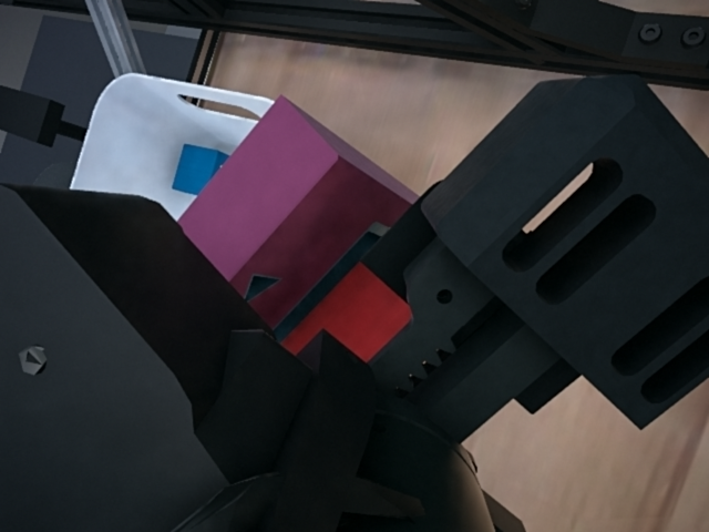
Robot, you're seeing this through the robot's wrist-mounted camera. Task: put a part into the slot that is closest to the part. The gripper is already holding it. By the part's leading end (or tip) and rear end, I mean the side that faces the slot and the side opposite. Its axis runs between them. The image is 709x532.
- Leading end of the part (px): (327, 303)
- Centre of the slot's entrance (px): (319, 294)
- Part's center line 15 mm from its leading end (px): (351, 332)
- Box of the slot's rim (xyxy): [254, 230, 385, 350]
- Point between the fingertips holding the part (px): (349, 327)
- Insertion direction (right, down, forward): [-0.60, -0.71, 0.38]
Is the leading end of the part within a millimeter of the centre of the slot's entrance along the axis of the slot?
Yes
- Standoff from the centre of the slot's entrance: 0 mm
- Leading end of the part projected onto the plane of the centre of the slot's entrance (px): (327, 302)
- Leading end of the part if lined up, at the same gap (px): (320, 294)
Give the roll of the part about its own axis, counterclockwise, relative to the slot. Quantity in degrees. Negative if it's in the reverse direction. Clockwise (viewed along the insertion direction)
-1
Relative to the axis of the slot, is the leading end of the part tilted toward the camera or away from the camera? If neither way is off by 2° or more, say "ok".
ok
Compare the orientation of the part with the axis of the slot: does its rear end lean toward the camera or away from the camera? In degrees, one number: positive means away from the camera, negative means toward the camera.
+1
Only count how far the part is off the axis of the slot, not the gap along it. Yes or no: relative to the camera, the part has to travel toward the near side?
Yes
